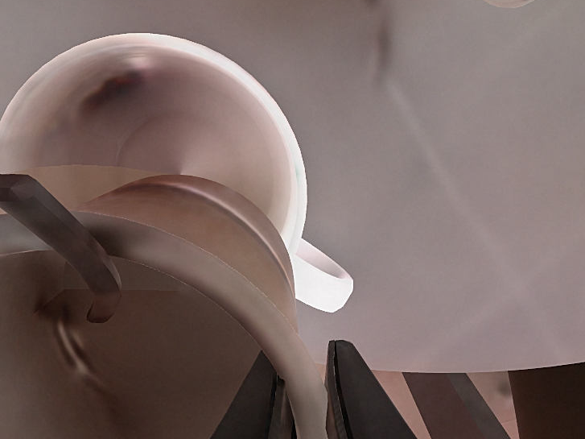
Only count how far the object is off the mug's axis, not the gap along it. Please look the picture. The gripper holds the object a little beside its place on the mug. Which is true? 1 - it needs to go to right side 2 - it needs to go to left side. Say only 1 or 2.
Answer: 2
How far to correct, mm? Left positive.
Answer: 11 mm
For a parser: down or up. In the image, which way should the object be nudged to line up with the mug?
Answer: up
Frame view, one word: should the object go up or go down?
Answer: up
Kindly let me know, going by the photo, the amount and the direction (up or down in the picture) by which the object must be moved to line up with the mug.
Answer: Up, 26 mm
